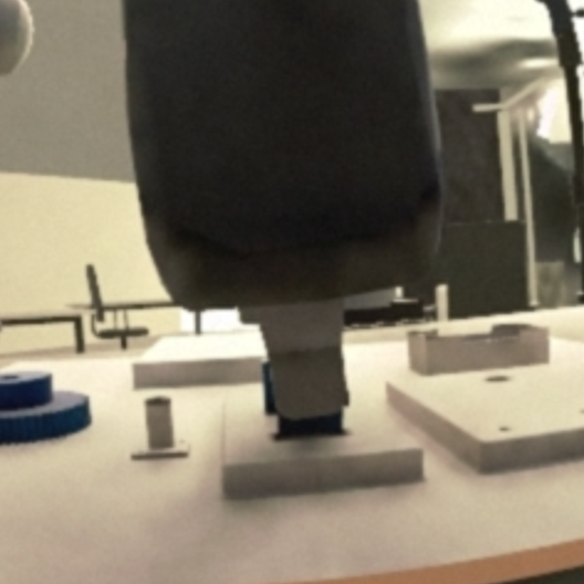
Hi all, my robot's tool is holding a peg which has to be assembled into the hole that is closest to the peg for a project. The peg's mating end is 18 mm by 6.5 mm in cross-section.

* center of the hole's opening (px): (309, 434)
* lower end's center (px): (309, 430)
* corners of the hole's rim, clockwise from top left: (272, 433), (343, 428), (348, 435), (274, 441)
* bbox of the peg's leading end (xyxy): [277, 425, 343, 435]
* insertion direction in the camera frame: [0.05, 1.00, -0.01]
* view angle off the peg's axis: 66°
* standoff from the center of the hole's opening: 1.2 mm
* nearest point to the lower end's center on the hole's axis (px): (309, 430)
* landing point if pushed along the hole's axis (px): (310, 434)

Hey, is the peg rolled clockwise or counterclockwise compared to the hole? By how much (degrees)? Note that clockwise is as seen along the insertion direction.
3° clockwise

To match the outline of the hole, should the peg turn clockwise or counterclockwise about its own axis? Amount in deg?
3° counterclockwise

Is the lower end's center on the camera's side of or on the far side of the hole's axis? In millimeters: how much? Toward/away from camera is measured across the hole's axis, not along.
Can't tell exactly from this view: somewhere between 6.0 mm to the camera's side and 7.0 mm to the far side. I'd look again from closer, or from another side.

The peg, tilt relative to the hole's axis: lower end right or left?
left

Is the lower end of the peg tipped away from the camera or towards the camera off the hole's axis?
away

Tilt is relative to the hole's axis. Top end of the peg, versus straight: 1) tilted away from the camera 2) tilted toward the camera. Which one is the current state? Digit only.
2
